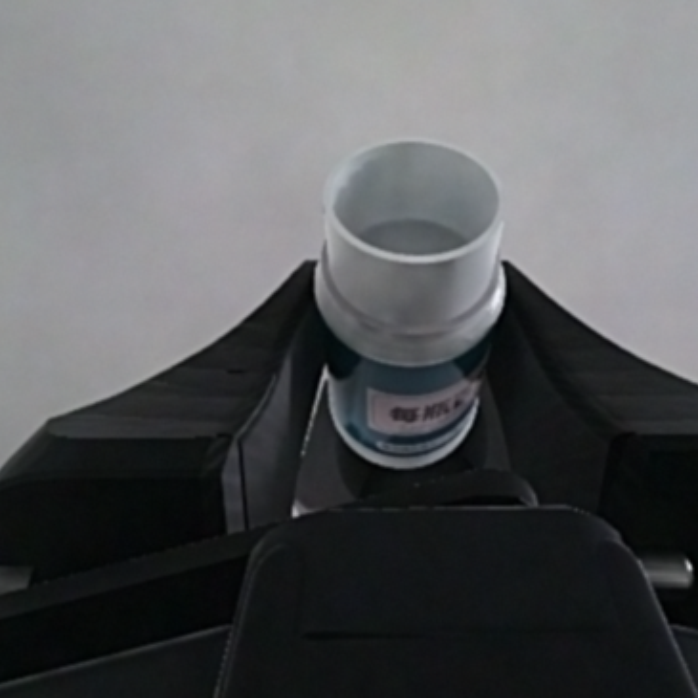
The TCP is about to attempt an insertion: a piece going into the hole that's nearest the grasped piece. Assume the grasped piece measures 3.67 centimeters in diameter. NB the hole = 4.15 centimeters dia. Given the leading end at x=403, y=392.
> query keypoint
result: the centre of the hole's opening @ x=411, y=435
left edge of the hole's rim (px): x=335, y=450
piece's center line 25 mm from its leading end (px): x=406, y=336
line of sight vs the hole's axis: 32°
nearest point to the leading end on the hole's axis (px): x=405, y=391
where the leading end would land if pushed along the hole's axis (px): x=410, y=435

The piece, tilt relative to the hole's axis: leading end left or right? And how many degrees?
left, 6°

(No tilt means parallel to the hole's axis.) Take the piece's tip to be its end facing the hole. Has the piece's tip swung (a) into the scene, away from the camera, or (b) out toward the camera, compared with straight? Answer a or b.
a

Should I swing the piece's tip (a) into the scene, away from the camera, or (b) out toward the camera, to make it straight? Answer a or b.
b
